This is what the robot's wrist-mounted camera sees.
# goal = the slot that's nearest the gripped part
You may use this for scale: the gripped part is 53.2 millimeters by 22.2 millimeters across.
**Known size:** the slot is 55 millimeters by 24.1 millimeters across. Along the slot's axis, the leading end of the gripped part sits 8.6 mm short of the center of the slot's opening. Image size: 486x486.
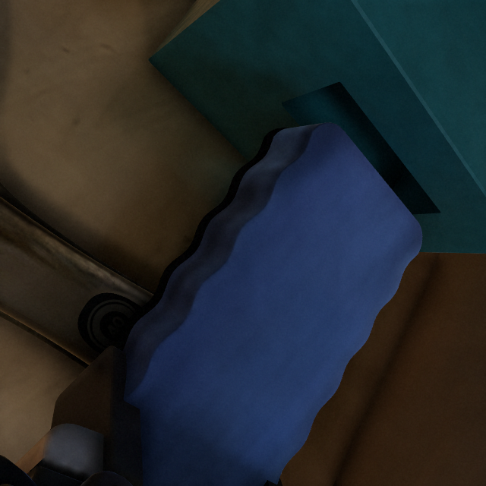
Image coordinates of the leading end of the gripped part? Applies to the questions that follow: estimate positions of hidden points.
(355, 175)
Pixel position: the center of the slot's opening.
(362, 159)
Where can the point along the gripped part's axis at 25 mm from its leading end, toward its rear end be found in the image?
(309, 244)
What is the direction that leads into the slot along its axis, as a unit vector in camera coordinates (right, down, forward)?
[0.49, -0.81, 0.33]
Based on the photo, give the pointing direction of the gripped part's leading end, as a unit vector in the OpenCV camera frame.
[0.56, -0.80, 0.20]
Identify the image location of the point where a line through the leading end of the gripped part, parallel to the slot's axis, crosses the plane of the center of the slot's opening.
(367, 153)
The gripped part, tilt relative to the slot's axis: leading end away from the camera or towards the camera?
towards
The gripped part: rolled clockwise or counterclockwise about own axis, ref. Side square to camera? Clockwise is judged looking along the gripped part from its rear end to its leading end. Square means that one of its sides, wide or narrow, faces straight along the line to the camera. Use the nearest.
clockwise
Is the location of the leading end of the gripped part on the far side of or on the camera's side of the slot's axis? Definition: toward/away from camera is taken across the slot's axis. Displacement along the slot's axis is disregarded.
camera's side
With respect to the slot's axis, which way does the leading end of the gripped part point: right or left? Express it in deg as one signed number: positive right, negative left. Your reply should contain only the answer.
5
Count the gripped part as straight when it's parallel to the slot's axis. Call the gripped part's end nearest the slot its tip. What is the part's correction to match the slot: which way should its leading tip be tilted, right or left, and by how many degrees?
Left, 5 degrees
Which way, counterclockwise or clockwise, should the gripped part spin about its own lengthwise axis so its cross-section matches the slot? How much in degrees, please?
0 degrees
